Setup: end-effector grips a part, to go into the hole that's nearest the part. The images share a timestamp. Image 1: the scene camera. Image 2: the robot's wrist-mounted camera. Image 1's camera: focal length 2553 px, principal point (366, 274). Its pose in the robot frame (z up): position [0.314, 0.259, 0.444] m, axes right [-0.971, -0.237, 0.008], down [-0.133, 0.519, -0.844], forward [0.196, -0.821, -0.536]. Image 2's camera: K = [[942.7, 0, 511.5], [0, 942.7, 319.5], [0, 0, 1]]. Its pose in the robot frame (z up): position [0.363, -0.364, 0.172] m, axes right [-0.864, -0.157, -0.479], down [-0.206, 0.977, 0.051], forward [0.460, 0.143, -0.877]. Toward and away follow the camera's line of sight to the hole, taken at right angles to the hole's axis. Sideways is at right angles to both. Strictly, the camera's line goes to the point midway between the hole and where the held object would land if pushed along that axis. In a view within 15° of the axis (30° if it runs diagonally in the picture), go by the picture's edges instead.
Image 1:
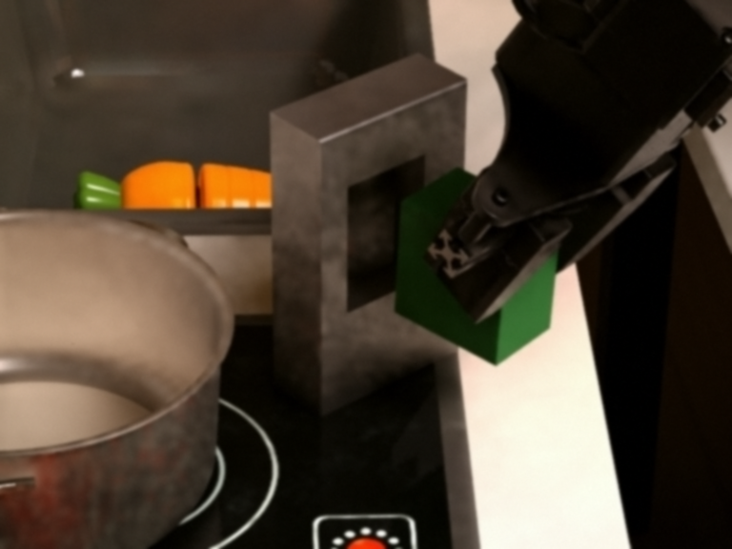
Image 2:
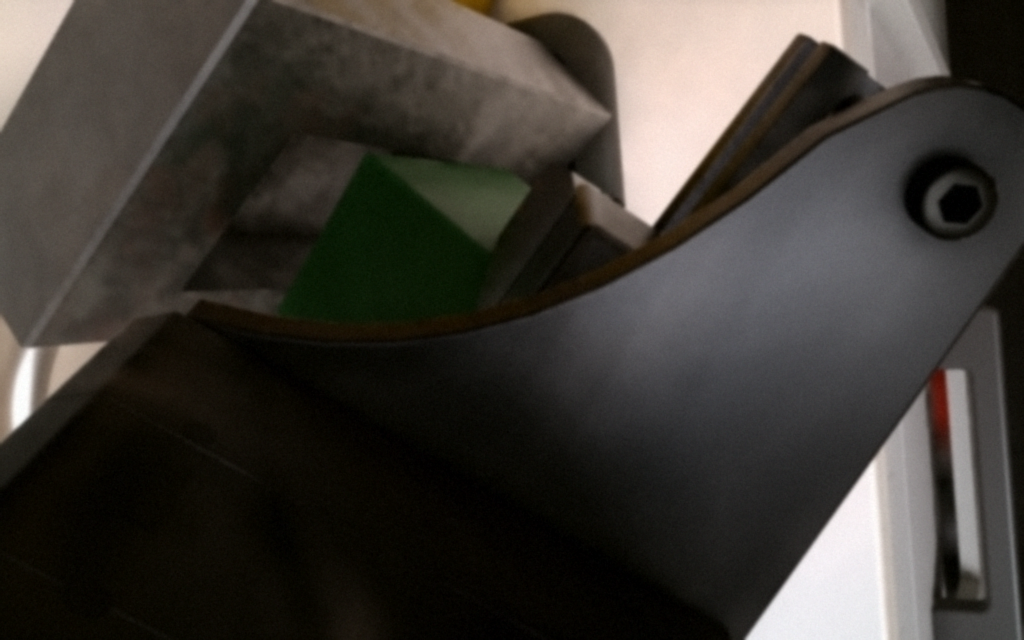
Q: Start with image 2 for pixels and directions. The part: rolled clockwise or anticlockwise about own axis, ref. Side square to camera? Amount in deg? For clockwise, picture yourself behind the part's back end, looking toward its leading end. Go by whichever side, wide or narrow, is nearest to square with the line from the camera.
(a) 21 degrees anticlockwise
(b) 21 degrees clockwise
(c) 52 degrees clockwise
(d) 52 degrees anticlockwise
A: a
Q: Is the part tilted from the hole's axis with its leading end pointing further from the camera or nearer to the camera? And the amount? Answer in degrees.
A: Further, 1 degree
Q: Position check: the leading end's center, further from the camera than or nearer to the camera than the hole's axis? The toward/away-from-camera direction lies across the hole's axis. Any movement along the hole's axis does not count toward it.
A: Nearer
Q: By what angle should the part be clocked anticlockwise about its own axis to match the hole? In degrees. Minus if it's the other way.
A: 0
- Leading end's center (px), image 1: (425, 239)
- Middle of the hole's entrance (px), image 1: (385, 234)
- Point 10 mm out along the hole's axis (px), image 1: (408, 248)
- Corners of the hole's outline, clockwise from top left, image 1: (347, 187), (425, 154), (422, 278), (346, 313)
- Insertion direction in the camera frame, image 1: [-0.65, -0.41, 0.64]
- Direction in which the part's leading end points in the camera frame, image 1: [-0.76, -0.40, 0.51]
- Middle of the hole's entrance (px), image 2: (337, 222)
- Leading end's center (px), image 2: (400, 233)
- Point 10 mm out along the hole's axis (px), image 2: (375, 269)
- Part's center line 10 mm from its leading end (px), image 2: (449, 274)
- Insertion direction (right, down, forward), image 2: [-0.61, -0.74, 0.29]
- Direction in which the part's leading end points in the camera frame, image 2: [-0.73, -0.62, 0.30]
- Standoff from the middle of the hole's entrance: 9 mm
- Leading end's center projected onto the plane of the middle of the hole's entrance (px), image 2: (364, 188)
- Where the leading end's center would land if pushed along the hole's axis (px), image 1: (403, 226)
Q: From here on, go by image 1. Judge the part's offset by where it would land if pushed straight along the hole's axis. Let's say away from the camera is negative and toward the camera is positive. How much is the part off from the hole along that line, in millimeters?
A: -5 mm
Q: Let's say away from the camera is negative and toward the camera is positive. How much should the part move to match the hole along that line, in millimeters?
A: +5 mm
